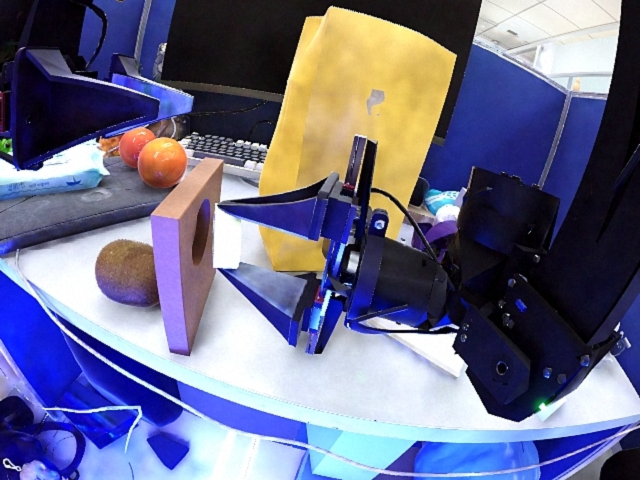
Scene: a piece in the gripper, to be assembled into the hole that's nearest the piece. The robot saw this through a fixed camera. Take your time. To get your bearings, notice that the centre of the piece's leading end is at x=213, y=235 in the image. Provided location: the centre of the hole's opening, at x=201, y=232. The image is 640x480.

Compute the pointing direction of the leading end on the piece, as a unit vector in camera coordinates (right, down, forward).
[-0.92, -0.03, -0.38]
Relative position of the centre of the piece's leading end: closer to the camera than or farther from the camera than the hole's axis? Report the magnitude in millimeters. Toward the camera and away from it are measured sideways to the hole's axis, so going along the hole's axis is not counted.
Unclear from this view: probably between 12 mm closer and 3 mm farther. I'd look again from closer, or from another side.
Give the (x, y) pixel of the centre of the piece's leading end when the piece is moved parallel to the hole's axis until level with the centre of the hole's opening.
x=201, y=233
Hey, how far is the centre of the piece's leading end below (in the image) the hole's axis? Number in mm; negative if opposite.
1
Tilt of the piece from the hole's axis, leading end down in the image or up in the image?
down
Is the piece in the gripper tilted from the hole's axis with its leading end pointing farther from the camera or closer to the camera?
closer
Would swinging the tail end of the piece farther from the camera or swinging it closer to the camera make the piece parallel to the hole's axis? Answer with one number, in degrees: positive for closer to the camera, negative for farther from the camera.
12.2
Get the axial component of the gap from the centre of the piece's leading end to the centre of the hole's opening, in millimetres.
9
